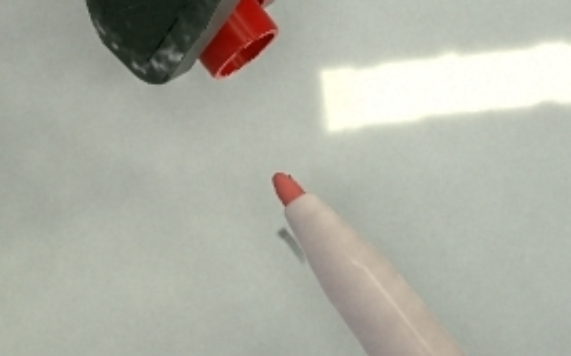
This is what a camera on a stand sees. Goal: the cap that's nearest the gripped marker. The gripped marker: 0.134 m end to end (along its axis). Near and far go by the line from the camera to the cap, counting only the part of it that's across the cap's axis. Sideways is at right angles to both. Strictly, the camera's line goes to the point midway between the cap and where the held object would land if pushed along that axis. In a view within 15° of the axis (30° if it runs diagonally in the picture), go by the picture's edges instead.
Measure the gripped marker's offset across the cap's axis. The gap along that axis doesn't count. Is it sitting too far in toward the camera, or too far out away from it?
Too far in toward the camera

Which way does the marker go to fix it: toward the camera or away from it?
Away from the camera, 7.1 mm.

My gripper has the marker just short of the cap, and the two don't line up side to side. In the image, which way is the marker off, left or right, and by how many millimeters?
Left, 6.4 mm

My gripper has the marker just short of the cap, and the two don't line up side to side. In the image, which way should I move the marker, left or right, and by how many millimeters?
Right, 6.4 mm

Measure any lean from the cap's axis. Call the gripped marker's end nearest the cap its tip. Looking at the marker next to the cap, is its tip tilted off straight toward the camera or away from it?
Its tip is tilted off away from the camera.

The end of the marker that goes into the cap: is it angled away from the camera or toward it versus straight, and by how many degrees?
Away from the camera, 8°
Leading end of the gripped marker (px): [275, 174]
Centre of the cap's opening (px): [246, 54]
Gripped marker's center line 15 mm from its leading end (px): [355, 276]
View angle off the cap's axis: 78°
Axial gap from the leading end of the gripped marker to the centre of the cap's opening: 15.3 mm
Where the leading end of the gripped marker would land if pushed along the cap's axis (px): [199, 76]
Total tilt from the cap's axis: 8°
